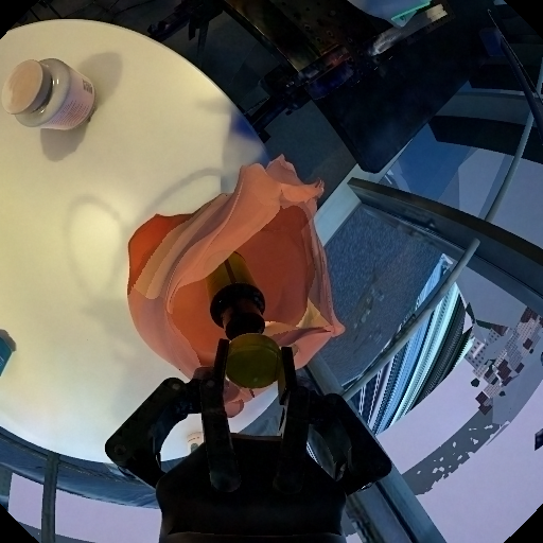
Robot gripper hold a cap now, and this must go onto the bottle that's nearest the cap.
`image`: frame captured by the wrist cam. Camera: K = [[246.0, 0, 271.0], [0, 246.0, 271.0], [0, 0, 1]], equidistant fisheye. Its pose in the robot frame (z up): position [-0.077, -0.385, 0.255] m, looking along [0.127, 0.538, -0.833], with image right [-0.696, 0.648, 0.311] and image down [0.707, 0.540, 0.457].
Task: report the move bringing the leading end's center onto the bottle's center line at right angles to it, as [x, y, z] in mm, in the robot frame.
[-3.4, -3.0, 0.0]

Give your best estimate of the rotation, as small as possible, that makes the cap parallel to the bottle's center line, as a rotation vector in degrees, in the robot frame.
[-15, -5, 0]

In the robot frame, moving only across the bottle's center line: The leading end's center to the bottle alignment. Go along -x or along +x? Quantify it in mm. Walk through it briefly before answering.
Move right ≈ 1.3 mm, along [-0.85, 0.53, 0.00]
Move farther from the camera ≈ -4.3 mm, along [0.53, 0.85, 0.00]
x: 1.3 × -0.85 + -4.3 × 0.53 = -3.4 mm
=> 3.4 mm -x

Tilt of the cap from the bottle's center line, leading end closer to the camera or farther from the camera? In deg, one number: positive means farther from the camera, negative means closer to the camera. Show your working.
Leading end at (253, 354)
10 mm back along its center line: (253, 364)
If it were straight, that would be at (257, 364)
The difference has a component of 1.5 px closer to the camera
At about 0.88 px/mm, that's 1.5 / 0.88 = 1.7 mm
Its rear end leans asin(1.7 / 10) = 10° that way, so its leading end points farther from the camera
=> 10

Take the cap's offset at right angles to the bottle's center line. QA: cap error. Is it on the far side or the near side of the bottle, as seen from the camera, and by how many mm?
Far side, 4.3 mm

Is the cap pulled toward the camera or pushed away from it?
pushed

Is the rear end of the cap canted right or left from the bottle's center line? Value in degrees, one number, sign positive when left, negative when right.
13

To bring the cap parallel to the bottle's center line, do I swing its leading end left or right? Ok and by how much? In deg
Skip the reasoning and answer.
13 deg left

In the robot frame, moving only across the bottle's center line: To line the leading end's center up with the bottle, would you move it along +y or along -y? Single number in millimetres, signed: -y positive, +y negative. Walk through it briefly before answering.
Move right ≈ 1.3 mm, along [-0.85, 0.53, 0.00]
Move farther from the camera ≈ -4.3 mm, along [0.53, 0.85, 0.00]
y: 1.3 × 0.53 + -4.3 × 0.85 = -3.0 mm
=> 3.0

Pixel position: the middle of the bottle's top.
(245, 328)

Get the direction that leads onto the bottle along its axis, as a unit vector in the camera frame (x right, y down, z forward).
[-0.31, -0.46, 0.83]

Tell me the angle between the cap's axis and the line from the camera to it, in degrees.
41

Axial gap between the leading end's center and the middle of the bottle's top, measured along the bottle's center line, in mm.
24.8 mm

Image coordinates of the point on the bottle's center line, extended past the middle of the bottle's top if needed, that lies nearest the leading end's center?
(253, 350)

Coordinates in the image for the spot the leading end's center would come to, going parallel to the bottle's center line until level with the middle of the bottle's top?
(245, 333)
